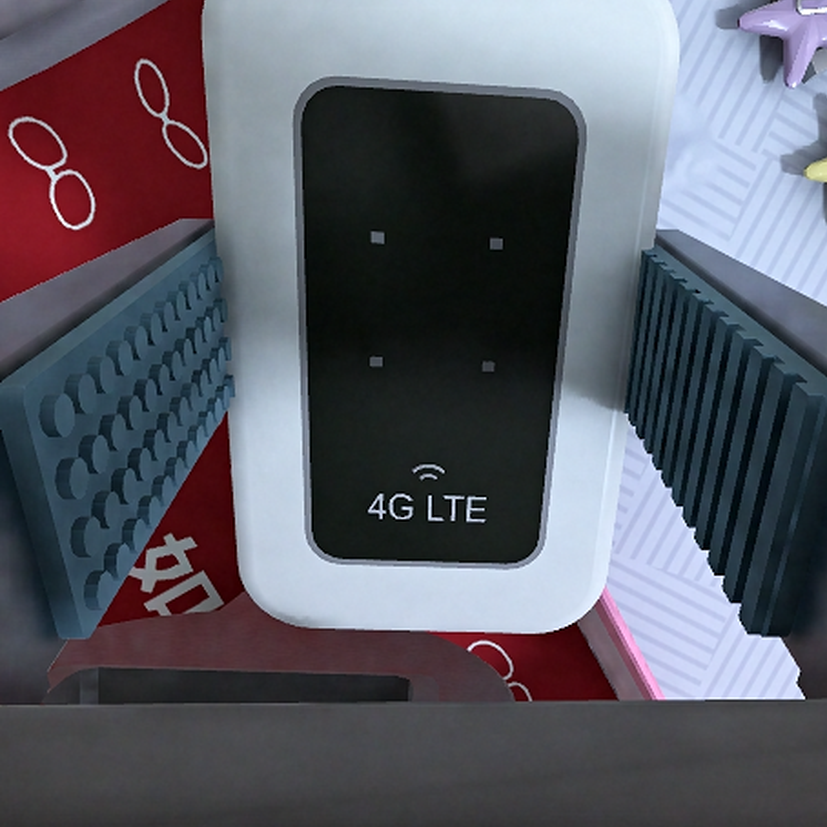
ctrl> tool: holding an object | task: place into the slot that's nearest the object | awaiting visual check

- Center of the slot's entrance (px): [237, 689]
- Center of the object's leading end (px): [423, 612]
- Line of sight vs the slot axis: 68°
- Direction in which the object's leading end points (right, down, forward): [-0.05, 0.93, 0.38]
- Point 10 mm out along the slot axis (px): [238, 630]
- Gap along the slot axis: 14.0 mm
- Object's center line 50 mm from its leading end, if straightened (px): [437, 304]
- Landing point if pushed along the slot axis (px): [419, 694]
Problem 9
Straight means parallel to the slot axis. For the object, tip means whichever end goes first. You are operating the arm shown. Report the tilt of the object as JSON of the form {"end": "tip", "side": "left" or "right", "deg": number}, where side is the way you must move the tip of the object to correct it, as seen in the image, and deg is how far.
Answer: {"end": "tip", "side": "left", "deg": 2}
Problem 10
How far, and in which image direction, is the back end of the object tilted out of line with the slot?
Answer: 2° to the left
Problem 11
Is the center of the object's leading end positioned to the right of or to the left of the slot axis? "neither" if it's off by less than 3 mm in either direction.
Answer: Right
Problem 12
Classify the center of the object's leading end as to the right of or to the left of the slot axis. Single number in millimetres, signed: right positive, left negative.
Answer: +29.7
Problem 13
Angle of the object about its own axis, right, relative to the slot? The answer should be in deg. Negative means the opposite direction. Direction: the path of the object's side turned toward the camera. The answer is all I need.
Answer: 0
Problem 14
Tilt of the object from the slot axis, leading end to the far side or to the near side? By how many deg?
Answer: Far side, 16°
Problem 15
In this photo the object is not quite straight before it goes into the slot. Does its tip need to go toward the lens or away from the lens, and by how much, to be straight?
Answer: Toward the lens, 16°
